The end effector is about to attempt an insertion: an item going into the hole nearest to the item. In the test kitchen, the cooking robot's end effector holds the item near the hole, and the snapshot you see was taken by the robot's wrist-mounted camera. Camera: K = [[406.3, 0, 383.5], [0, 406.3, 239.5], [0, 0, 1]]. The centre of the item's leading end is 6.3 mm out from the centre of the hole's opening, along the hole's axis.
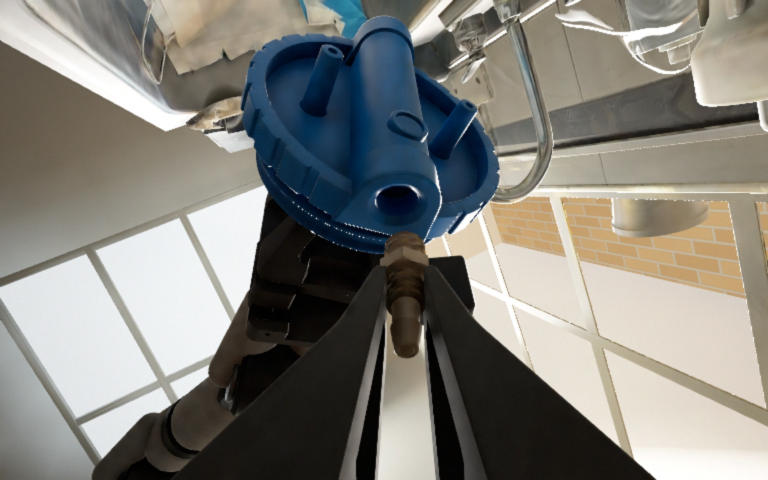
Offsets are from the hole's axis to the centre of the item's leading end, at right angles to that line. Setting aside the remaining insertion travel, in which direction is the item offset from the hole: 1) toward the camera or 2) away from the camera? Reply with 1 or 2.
2
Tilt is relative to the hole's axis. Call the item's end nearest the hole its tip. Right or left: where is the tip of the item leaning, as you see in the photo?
right
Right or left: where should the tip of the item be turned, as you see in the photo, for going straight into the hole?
left
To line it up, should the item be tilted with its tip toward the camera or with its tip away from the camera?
Tilt it 18° with its tip toward the camera.
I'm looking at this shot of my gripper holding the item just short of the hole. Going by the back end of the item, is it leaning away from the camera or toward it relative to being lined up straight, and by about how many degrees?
Toward the camera, 18°
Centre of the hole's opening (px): (397, 206)
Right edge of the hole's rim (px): (424, 203)
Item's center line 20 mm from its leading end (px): (405, 285)
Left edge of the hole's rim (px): (370, 208)
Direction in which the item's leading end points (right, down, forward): [0.03, -0.54, 0.84]
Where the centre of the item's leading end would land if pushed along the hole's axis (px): (403, 232)
